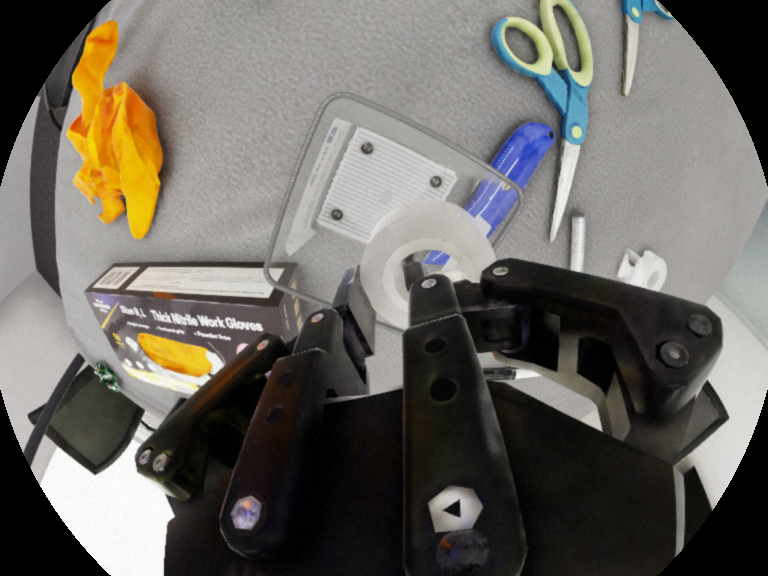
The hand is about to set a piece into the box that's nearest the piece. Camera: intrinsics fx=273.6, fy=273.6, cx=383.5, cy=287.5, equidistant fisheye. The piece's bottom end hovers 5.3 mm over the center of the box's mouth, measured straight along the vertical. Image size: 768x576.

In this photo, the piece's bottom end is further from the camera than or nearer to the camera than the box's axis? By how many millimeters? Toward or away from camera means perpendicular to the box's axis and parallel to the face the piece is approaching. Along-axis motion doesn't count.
further, 12 mm

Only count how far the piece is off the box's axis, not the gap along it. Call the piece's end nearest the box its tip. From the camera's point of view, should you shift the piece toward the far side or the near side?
The near side

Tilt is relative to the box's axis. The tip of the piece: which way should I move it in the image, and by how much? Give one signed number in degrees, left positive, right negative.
7°

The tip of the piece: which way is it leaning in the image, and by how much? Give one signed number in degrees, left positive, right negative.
-7°

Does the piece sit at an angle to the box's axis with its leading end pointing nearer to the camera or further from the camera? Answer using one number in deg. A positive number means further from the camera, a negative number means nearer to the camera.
0

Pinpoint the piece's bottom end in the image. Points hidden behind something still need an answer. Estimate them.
(428, 257)

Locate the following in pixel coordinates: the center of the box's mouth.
(388, 236)

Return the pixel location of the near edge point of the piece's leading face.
(416, 199)

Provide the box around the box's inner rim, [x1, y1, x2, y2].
[263, 90, 527, 341]

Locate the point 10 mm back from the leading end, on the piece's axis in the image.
(428, 269)

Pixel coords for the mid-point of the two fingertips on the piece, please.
(387, 277)

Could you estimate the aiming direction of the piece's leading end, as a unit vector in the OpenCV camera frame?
[0.11, -0.56, 0.82]

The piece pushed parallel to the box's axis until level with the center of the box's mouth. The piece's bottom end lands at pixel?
(426, 252)

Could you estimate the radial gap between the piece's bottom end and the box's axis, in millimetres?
19 mm
